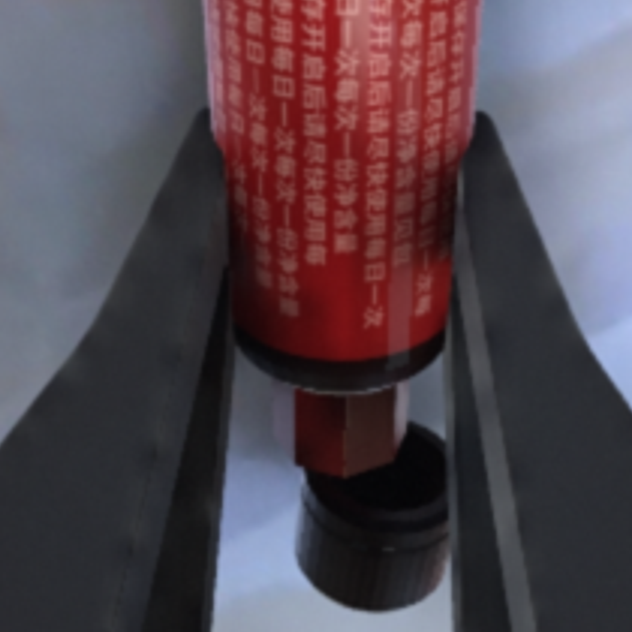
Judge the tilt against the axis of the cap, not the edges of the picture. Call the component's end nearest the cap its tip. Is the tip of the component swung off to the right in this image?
Yes.
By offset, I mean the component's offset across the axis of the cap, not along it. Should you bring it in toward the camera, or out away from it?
Out away from it
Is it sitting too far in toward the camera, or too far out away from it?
Too far in toward the camera
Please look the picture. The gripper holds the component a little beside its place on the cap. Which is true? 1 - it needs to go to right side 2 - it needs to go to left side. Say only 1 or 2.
1
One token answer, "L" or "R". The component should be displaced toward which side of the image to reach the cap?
R
